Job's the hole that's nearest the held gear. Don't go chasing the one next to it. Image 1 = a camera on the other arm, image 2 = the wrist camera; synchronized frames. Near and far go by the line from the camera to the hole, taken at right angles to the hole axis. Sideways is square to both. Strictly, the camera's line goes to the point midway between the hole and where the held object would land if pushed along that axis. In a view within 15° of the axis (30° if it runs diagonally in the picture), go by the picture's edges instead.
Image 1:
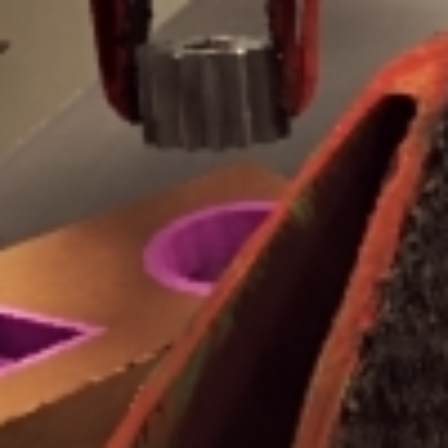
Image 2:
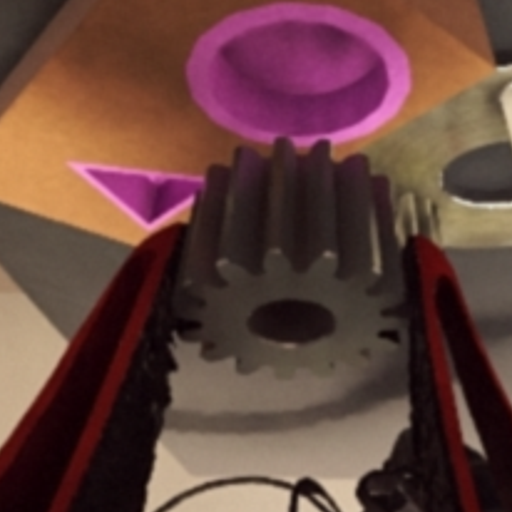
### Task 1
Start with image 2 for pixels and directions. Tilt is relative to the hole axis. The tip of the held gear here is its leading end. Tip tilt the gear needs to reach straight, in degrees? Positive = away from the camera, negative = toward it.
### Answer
-11°
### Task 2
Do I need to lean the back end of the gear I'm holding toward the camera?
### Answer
No.
